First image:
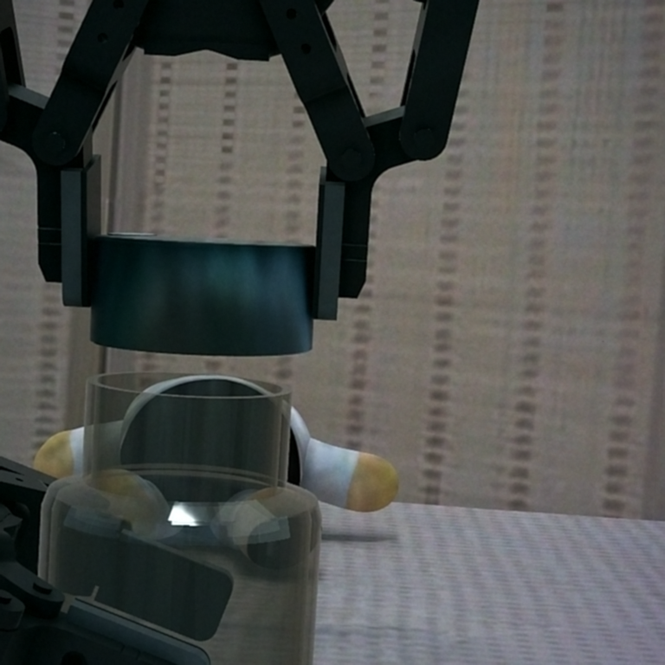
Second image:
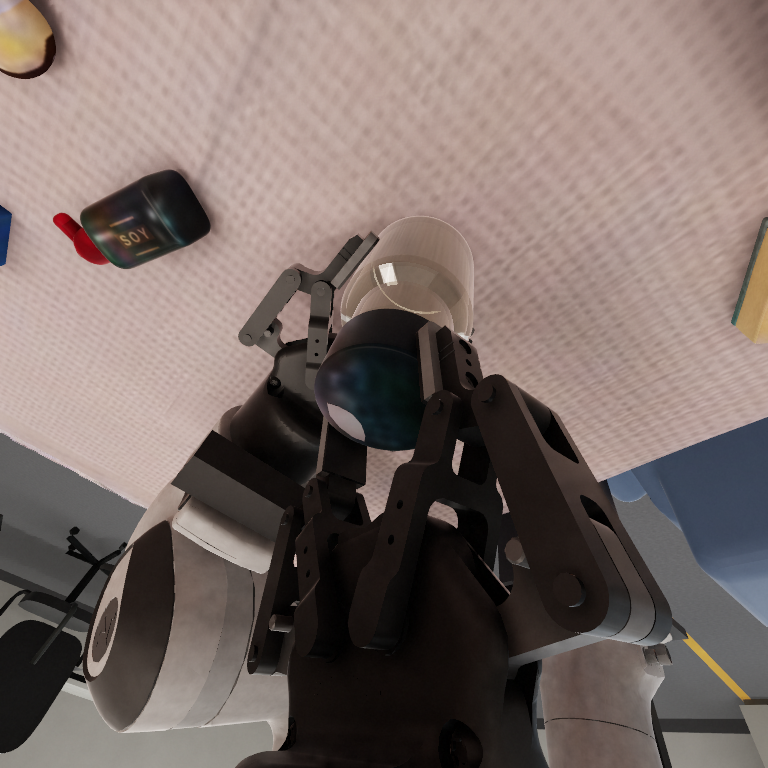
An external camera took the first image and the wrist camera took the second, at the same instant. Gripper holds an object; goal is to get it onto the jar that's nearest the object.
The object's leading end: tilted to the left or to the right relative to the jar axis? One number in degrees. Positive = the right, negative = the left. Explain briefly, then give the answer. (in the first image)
Leading end at (201, 344)
20 mm back along its center line: (204, 270)
If it were straight, that would be at (206, 270)
The difference has a component of 1.2 px to the left
At about 3.74 px/mm, that's 1.2 / 3.74 = 0.3 mm
Its tail end leans asin(0.3 / 20) = 1° that way, so its leading end points to the right
Answer: 1
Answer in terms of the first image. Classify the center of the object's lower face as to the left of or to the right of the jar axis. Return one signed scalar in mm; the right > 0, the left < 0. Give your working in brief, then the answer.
Leading end at (201, 344), jar at (190, 383)
Gap along the axis ≈ 10.7 mm
Pushed straight on, it lands at (199, 384)
Its miss has a component of 9.1 px to the right
Scale that way ≈ 3.72 px/mm
Offset = 9.1 / 3.72 = 2.4 mm
Answer: 2.4
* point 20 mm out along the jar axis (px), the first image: (194, 310)
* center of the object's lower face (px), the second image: (393, 364)
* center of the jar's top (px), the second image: (395, 355)
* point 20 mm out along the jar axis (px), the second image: (388, 380)
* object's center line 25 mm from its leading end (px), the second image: (383, 399)
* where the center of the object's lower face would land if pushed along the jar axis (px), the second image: (397, 352)
